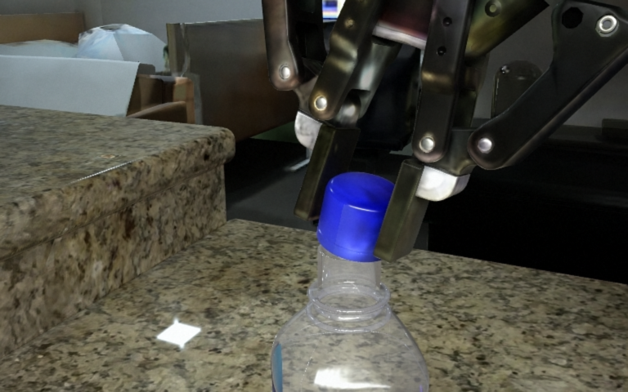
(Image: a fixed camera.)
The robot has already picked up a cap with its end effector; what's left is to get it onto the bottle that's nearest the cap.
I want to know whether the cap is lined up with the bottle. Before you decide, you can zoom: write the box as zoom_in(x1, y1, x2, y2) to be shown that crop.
zoom_in(290, 130, 440, 280)
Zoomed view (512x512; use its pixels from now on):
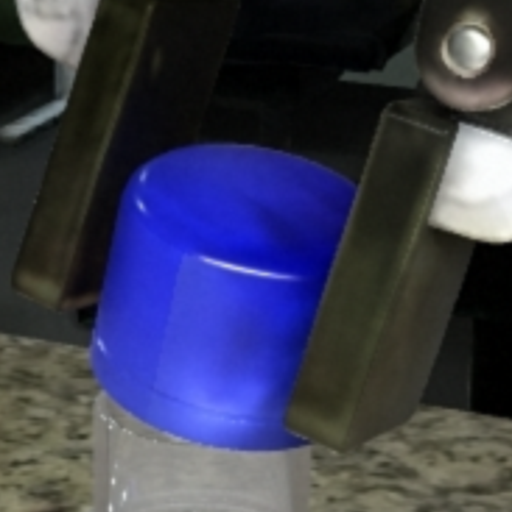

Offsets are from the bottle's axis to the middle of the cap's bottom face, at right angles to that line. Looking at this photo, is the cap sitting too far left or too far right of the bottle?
It's sitting too far right.

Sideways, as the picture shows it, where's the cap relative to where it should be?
Too far right

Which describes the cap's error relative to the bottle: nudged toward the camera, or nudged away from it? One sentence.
It's nudged toward the camera.

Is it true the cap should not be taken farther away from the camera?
No

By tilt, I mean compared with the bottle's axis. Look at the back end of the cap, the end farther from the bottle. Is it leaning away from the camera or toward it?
Toward it

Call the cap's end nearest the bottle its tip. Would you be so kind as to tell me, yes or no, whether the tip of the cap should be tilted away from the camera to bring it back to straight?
No

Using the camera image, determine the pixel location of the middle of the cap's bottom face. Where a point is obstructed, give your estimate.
(222, 374)

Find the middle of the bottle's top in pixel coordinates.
(202, 406)

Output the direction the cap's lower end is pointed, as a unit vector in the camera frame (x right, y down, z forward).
[-0.15, 0.87, 0.48]

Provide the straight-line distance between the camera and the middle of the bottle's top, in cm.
24.8 cm

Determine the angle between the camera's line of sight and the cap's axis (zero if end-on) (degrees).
58.4

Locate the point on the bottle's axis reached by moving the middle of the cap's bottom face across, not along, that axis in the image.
(203, 369)

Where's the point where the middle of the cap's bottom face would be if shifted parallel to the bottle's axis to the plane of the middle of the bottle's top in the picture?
(221, 411)
